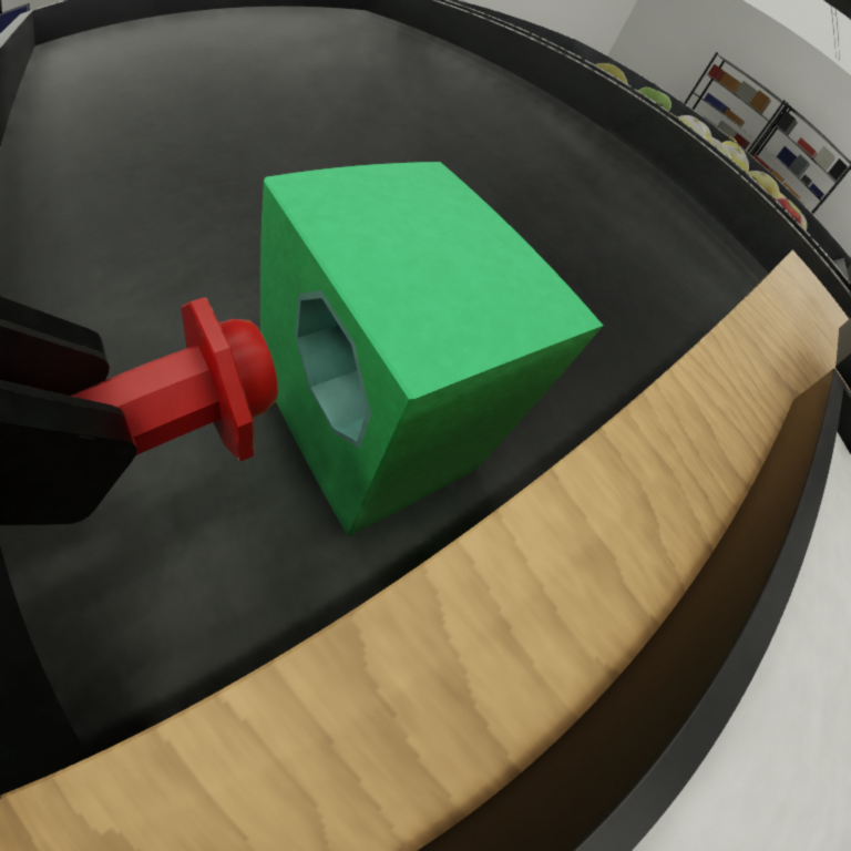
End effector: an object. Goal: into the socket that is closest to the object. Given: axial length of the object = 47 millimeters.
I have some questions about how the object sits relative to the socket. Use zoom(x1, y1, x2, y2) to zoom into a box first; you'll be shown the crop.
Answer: zoom(20, 70, 480, 530)
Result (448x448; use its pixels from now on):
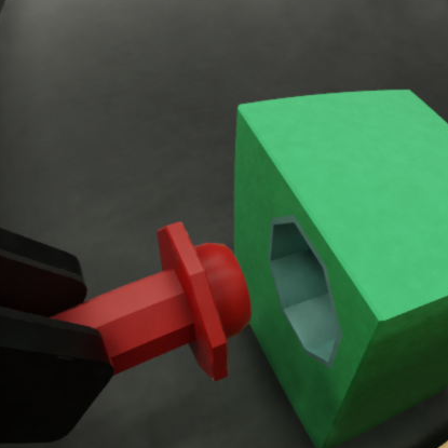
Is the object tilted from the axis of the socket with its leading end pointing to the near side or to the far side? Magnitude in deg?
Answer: 4° to the far side
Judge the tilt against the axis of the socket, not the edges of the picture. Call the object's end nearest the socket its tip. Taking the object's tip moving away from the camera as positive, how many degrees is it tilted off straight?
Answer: 4°
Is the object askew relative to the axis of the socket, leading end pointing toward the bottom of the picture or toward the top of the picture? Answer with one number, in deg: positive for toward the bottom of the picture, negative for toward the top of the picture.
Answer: -1
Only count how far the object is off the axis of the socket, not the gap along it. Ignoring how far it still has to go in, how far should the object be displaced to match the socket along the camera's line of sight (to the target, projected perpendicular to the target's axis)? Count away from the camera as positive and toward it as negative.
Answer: +6.6 mm
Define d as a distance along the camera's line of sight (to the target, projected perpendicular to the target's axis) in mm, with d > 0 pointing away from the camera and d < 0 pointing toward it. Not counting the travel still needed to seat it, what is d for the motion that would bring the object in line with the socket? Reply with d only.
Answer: 6.6
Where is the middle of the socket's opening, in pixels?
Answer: [299, 291]
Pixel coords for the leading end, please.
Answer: [234, 284]
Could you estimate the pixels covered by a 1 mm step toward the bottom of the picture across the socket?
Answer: 4.7
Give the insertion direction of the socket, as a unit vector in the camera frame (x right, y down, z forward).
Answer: [0.80, -0.35, 0.48]
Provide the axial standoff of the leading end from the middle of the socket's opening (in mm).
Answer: 14.2
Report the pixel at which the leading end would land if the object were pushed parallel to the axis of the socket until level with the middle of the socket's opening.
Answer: [301, 262]
